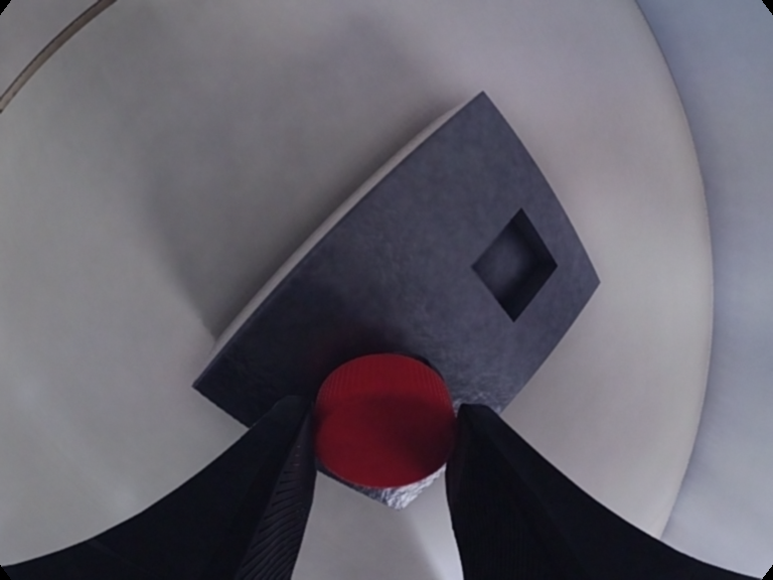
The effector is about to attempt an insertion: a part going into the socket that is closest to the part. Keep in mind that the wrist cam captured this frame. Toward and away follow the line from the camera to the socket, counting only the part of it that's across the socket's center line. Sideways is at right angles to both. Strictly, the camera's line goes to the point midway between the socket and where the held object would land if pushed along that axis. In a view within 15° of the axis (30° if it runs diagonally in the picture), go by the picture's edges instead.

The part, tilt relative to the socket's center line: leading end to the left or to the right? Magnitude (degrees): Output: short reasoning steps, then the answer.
Leading end at (383, 411)
10 mm back along its center line: (384, 442)
If it were straight, that would be at (398, 436)
The difference has a component of 14.7 px to the left
At about 5.0 px/mm, that's 14.7 / 5.0 = 2.9 mm
Its tail end leans asin(2.9 / 10) = 17° that way, so its leading end points to the right
Answer: 17 degrees right

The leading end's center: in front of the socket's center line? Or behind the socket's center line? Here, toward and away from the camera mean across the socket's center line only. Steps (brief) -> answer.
Leading end at (383, 411), socket at (390, 408)
Gap along the axis ≈ 6.2 mm
Pushed straight in, it lands at (376, 398)
Its miss has a component of 16.4 px toward the viewer
Scale that way ≈ 3.32 px/mm
Offset = 16.4 / 3.32 = 4.9 mm
Answer: In front

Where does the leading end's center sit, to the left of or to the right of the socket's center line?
Left
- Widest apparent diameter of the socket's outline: 123 px
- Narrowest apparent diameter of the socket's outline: 99 px
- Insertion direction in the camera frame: [-0.30, -0.18, 0.94]
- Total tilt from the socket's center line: 17 degrees
